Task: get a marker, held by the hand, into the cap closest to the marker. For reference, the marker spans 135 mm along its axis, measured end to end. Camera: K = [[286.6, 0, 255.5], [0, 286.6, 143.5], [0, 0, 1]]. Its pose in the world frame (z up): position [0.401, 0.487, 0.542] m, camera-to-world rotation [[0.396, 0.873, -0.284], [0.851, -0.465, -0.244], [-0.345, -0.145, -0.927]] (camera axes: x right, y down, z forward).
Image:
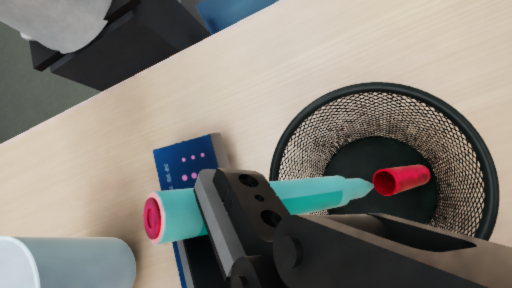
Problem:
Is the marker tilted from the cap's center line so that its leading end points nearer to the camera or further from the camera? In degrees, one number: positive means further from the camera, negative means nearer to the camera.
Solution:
7

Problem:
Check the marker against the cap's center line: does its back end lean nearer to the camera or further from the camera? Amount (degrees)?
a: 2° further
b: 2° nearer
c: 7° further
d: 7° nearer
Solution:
d

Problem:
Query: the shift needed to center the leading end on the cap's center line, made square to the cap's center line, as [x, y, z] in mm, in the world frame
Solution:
[0.5, 3.9, 2.9]

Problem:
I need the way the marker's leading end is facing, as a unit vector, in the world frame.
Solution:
[0.14, 0.48, -0.87]

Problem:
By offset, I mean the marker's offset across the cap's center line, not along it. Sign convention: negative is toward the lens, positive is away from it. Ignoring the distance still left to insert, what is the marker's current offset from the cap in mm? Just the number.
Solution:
5

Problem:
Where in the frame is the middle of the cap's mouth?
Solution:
[384, 182]

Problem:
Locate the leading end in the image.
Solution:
[372, 185]

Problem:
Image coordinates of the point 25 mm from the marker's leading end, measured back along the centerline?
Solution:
[349, 189]

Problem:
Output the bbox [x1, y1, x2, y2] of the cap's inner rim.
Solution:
[374, 171, 395, 194]

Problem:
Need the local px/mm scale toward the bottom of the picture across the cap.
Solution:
1.7

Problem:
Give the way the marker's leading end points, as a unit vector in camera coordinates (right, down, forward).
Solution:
[0.76, 0.02, 0.65]

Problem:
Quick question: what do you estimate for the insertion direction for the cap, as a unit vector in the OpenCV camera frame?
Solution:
[0.82, -0.05, 0.57]

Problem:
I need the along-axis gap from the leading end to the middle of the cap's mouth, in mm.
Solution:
6

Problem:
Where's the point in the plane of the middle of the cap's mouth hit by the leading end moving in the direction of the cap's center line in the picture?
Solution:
[377, 184]
